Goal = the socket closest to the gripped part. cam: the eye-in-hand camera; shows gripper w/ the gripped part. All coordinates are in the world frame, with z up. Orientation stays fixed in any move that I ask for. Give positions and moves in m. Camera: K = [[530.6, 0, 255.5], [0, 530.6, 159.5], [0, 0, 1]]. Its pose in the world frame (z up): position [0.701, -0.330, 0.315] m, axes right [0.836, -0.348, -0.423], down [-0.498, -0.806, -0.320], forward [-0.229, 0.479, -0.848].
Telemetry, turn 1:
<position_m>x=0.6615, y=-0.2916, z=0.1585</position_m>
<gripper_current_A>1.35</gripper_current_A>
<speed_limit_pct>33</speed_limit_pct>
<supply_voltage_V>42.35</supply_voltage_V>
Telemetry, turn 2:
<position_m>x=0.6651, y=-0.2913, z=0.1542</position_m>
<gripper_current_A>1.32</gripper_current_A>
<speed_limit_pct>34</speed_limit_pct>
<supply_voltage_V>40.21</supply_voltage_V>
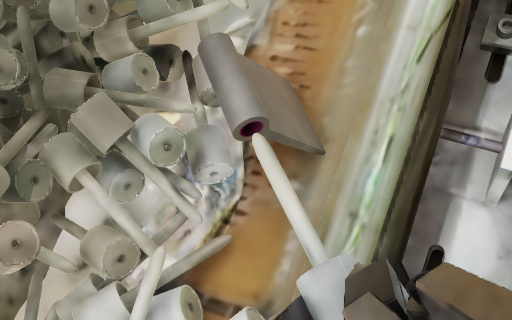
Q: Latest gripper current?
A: 1.32 A
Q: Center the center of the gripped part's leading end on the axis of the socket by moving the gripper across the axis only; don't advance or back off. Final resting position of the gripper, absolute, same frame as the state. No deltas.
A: x=0.6632, y=-0.2913, z=0.1485
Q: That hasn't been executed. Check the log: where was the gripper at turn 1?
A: x=0.6615, y=-0.2916, z=0.1585
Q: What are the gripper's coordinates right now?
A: x=0.6651, y=-0.2913, z=0.1542
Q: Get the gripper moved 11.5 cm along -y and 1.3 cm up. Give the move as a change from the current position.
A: x=0.0000, y=-0.1150, z=0.0130
